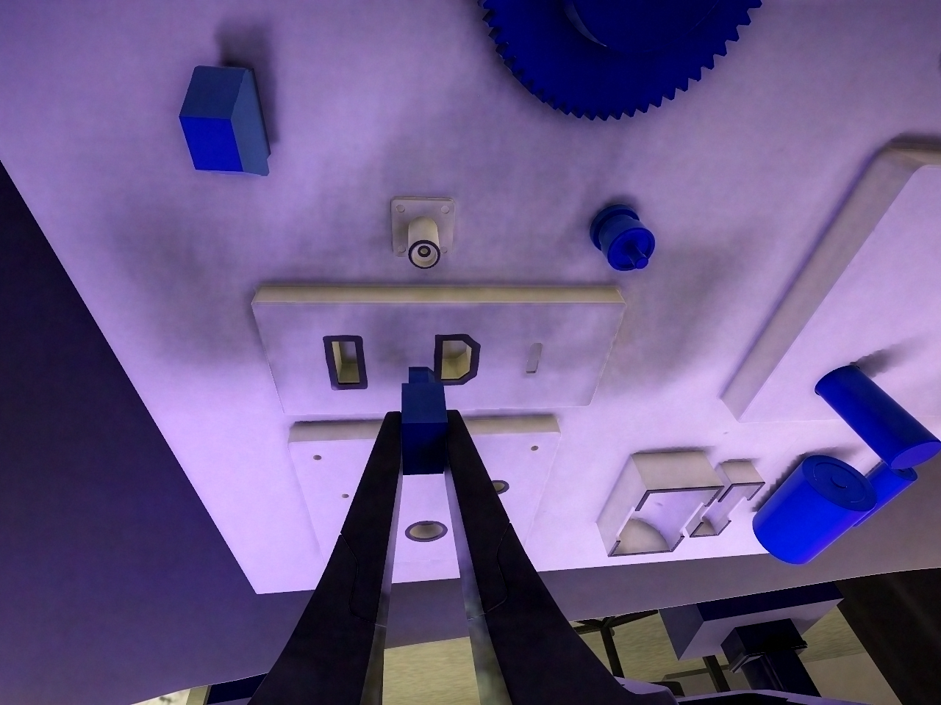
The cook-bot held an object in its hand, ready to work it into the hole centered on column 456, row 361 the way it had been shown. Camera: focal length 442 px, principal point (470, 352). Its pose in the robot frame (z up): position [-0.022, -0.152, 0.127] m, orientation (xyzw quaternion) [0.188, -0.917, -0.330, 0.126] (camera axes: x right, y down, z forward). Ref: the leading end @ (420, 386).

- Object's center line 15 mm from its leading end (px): (422, 419)
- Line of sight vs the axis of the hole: 42.2°
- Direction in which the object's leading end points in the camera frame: [-0.12, -0.59, 0.80]
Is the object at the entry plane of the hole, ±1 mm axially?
No
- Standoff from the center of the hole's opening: 11.7 mm
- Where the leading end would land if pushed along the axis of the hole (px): (420, 362)
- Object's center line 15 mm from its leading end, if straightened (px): (422, 422)
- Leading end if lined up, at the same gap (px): (459, 385)
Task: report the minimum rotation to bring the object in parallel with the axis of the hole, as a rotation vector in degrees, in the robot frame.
[-4, -1, 0]
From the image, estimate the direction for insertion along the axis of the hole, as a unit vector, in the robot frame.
[0.00, 0.00, -1.00]
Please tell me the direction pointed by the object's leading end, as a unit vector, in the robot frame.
[-0.02, 0.08, -1.00]
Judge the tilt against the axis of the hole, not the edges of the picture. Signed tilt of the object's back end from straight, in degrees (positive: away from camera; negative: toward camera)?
-4.6°
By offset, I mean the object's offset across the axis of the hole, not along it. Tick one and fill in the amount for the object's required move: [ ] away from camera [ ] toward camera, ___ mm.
Away from camera, 0.7 mm
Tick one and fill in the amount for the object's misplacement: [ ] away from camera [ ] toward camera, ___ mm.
Toward camera, 0.7 mm
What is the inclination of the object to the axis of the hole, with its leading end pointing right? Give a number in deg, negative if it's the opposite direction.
-0.7
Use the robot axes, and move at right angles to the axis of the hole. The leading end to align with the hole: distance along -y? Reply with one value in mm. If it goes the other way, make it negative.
4.9
